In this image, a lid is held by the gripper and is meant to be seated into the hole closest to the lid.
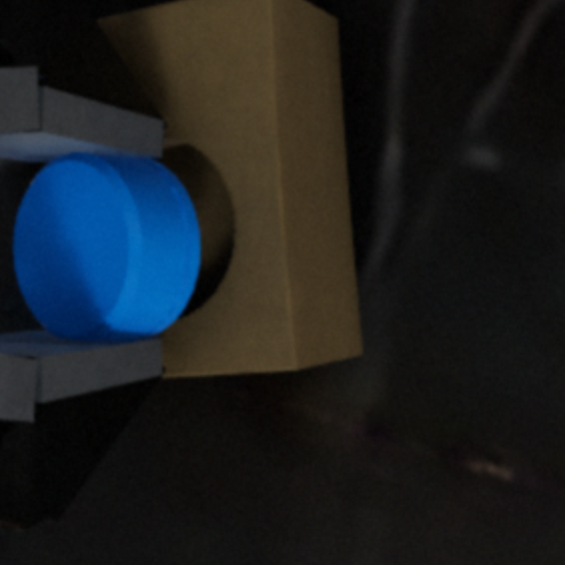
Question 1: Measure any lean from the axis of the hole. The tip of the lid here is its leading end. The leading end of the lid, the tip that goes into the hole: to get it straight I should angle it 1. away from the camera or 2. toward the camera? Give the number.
1
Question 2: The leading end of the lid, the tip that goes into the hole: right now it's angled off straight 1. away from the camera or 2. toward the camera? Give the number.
2
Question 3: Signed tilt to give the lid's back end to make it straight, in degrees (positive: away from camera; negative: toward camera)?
-8°
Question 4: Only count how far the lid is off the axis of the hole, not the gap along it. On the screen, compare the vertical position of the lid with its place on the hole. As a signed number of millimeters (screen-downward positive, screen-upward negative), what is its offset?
+3.0 mm
